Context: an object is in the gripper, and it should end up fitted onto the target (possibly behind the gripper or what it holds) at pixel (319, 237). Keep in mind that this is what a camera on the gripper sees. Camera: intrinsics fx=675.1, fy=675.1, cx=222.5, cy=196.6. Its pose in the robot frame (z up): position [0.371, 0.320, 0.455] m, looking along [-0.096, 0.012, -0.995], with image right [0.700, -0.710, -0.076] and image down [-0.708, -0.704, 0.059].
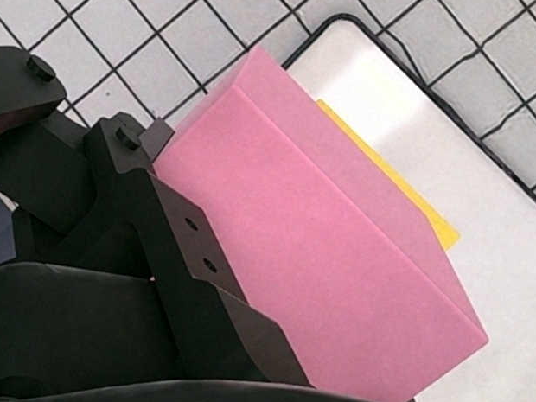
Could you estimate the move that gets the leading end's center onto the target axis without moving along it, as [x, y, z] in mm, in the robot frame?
[6.5, -23.8, 0.0]
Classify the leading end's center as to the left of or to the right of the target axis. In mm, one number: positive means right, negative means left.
-21.5
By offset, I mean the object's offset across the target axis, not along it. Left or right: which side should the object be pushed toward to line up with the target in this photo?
right
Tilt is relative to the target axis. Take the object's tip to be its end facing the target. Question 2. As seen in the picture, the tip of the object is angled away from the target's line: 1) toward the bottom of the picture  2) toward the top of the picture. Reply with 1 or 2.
2
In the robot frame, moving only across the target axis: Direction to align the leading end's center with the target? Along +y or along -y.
-y
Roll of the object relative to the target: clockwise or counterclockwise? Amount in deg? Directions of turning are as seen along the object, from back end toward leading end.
1° clockwise
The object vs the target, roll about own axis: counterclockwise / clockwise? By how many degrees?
1° clockwise
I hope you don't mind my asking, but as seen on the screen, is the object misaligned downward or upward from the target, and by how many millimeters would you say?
Upward, 12.1 mm
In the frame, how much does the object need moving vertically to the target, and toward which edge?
12.1 mm, toward the bottom edge
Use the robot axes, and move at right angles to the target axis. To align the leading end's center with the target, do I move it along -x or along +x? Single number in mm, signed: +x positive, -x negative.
6.5
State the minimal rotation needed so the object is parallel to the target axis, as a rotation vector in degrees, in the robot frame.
[-9, 12, 0]
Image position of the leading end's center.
[256, 213]
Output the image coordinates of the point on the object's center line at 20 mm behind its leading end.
[252, 238]
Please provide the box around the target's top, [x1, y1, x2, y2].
[180, 95, 463, 375]
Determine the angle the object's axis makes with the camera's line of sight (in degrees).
20
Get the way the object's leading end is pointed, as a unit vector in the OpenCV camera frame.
[0.11, -0.32, 0.94]
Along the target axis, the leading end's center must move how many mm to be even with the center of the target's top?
Hard to tell when looking along the axis: roughly 32 to 58 mm. A side view would help.
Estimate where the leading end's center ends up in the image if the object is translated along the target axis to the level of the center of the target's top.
[260, 203]
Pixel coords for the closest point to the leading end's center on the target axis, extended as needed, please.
[329, 254]
